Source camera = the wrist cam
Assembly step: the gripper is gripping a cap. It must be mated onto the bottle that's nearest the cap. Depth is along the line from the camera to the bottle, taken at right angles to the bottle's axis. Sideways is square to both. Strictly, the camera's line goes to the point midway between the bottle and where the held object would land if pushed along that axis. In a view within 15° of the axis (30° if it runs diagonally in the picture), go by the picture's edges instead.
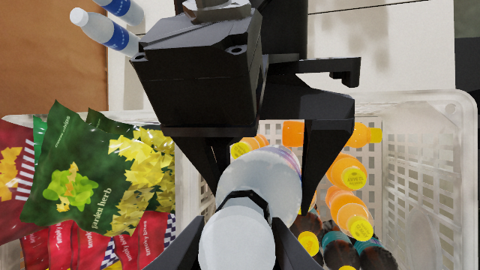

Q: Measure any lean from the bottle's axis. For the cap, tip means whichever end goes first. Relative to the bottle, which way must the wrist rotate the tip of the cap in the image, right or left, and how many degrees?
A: Right, 12 degrees

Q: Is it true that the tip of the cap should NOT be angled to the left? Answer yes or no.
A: yes

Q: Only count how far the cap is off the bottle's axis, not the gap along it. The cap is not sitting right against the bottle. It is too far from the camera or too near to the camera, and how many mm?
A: Too far from the camera, by 6 mm.

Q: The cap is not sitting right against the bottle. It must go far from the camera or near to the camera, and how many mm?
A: Near to the camera, by 6 mm.
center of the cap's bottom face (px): (237, 240)
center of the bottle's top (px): (241, 220)
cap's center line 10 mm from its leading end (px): (236, 252)
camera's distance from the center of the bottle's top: 11.3 cm
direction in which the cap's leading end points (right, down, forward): [0.01, -0.04, 1.00]
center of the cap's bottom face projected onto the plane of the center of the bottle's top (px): (239, 235)
